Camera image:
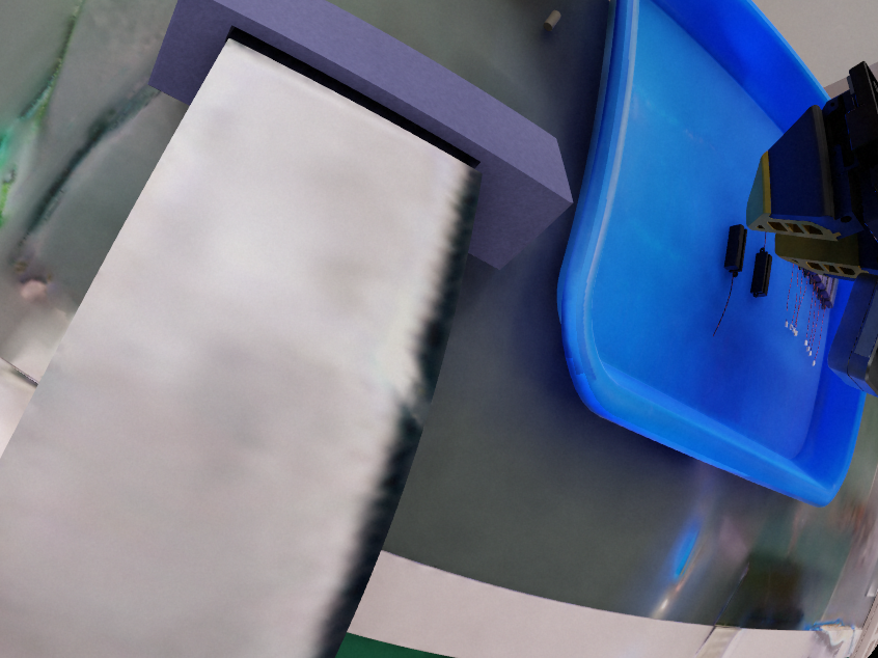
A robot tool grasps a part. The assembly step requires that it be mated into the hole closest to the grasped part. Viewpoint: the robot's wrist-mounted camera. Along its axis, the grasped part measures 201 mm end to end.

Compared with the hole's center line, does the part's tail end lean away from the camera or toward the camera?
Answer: away
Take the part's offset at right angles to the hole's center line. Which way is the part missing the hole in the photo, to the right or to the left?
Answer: It's missing it to the right.
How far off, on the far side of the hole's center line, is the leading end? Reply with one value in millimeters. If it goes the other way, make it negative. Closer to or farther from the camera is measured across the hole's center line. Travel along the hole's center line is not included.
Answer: +0.3
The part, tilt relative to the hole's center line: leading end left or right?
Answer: right
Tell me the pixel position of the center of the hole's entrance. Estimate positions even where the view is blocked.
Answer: [357, 101]
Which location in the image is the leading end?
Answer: [359, 111]
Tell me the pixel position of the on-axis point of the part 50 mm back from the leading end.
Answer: [299, 279]
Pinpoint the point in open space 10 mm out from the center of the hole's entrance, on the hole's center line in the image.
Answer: [353, 121]
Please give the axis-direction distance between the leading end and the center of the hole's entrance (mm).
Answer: 4.1 mm
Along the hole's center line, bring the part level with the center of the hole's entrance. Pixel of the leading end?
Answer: [360, 103]
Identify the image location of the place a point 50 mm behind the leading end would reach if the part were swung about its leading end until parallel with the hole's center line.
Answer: [329, 246]
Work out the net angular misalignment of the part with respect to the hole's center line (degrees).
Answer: 19°
